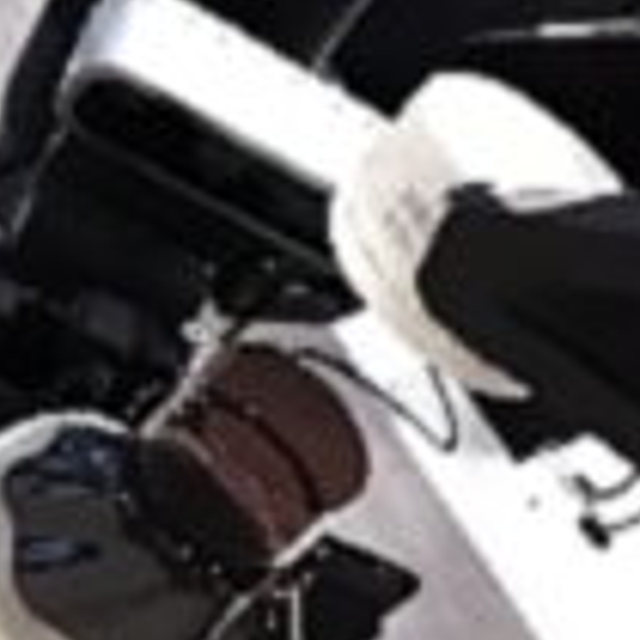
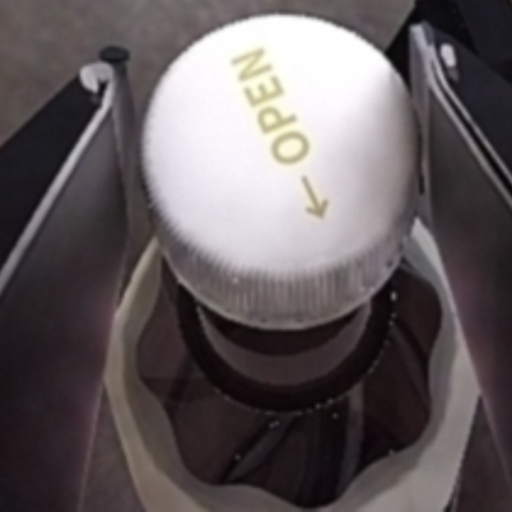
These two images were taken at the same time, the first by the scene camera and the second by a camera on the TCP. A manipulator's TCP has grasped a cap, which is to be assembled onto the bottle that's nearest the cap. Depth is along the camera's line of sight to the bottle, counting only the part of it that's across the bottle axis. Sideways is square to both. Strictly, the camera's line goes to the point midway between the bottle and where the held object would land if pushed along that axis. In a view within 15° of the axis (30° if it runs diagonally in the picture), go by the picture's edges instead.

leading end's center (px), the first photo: (444, 284)
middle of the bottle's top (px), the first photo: (288, 422)
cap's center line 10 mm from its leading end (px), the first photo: (511, 216)
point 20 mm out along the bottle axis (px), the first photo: (397, 313)
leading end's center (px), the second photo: (283, 193)
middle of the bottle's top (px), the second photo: (280, 256)
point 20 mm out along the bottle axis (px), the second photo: (271, 195)
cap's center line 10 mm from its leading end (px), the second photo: (280, 154)
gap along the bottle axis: 25.0 mm
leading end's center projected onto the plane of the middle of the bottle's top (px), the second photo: (293, 270)
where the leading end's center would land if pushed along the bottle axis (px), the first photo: (303, 423)

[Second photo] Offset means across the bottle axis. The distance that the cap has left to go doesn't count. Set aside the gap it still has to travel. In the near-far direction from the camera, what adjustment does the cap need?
Move it farther from the camera.

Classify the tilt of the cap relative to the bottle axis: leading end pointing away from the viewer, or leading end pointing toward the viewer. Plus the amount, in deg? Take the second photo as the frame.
0 degrees

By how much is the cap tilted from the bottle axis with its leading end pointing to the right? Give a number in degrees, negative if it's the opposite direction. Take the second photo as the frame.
-1

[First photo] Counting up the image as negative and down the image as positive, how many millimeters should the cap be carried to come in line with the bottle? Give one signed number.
-1.4 mm

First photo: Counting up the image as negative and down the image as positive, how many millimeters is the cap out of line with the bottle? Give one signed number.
+1.4 mm
